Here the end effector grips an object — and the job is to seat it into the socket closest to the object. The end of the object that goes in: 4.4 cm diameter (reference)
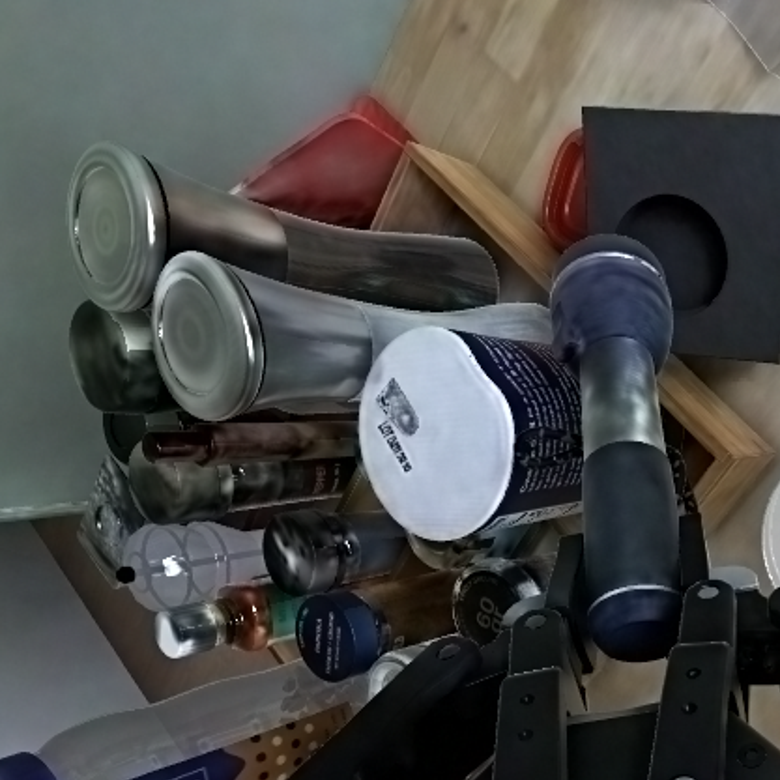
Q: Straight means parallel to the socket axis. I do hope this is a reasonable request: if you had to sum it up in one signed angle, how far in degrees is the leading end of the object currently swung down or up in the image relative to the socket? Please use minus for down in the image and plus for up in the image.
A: +22°
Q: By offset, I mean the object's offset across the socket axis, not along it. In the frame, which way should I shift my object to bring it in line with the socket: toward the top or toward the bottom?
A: top
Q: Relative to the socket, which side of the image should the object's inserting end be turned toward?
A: Right
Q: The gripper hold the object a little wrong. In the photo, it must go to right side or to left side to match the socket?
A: Right side
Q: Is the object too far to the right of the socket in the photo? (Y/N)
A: N
